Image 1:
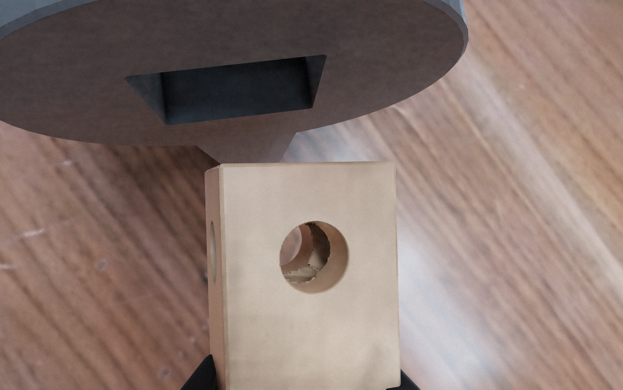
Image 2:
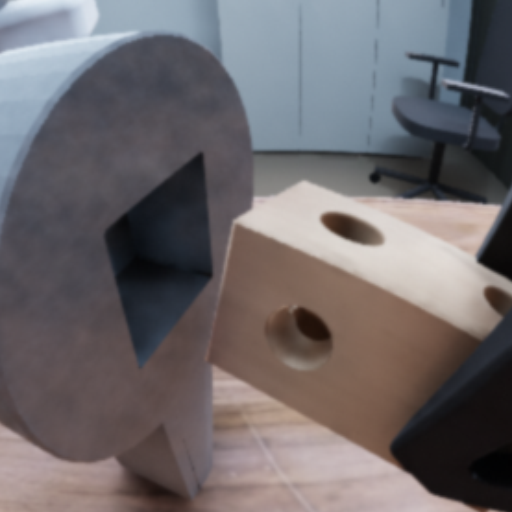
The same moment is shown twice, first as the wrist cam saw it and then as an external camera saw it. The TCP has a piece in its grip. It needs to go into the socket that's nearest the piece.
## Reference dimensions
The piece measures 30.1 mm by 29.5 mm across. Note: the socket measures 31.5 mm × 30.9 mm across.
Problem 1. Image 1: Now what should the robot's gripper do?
Swing the piece's back end 6° to the right and 7° toward the viewer, pivoting on its leading end. Twist it 11° anticlockwise, as seen from its back end. Shift the piece 8.4 mm to the left and 3.6 mm toward the viewer. Then guide it straight in.
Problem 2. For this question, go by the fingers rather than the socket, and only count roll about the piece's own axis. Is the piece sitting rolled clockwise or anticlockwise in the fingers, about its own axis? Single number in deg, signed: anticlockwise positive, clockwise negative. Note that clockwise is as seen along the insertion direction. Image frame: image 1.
-13
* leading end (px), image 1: (290, 165)
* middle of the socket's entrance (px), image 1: (234, 95)
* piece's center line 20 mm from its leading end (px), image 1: (293, 272)
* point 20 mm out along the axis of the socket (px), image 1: (248, 204)
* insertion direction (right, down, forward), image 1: [-0.14, -0.99, 0.09]
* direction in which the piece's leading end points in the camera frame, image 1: [-0.03, -1.00, -0.02]
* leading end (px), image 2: (255, 266)
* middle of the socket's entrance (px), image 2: (171, 259)
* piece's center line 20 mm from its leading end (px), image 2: (350, 310)
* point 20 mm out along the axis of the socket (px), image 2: (271, 286)
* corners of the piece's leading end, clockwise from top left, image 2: (232, 217), (301, 178), (270, 296), (203, 362)
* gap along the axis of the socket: 13.6 mm
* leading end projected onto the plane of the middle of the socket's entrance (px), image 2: (194, 250)
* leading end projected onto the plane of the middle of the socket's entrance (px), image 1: (280, 95)
